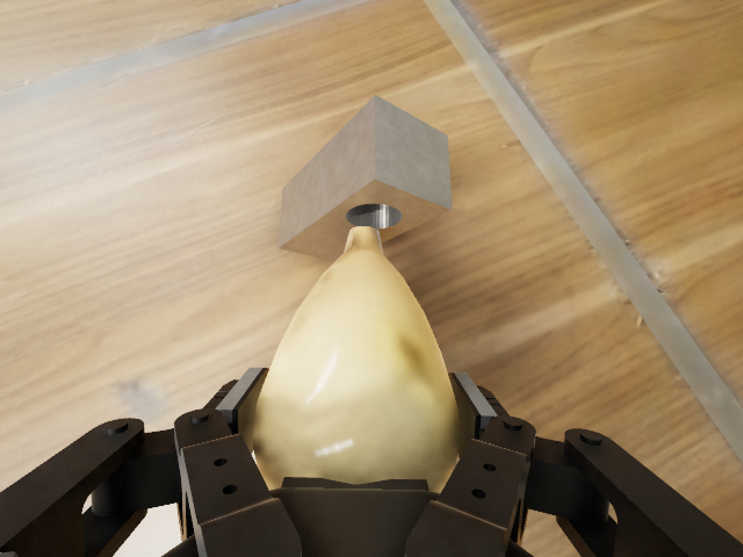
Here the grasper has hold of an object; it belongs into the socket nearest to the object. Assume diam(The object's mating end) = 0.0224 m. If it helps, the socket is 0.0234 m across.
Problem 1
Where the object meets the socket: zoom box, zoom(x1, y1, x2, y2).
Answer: zoom(210, 170, 490, 450)
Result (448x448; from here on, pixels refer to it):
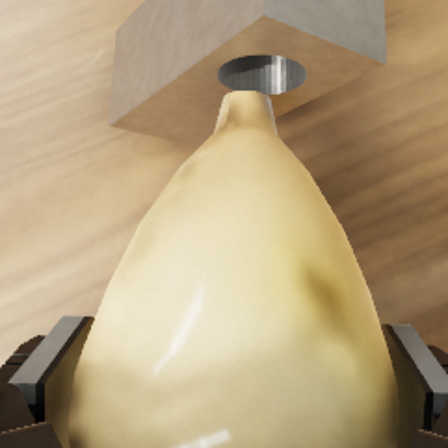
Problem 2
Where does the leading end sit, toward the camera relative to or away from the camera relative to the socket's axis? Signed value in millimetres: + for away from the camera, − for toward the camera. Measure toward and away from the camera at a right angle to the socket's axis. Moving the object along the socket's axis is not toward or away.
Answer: -1.6
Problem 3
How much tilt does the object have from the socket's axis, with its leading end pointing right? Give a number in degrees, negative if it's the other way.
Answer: 1
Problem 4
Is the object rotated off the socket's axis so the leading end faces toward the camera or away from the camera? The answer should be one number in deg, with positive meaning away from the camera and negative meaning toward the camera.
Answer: 0
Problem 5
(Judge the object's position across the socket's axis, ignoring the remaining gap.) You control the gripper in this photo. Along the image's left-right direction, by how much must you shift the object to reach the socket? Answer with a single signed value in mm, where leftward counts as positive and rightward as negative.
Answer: -3.8 mm
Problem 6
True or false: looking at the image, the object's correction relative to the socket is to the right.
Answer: True
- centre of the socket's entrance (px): (262, 76)
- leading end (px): (247, 96)
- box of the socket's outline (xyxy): [217, 54, 307, 94]
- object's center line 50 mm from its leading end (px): (239, 296)
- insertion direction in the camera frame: [0.01, -0.96, 0.29]
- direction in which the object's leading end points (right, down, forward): [0.03, -0.96, 0.29]
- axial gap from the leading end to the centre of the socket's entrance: 6.6 mm
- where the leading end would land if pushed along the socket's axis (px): (247, 73)
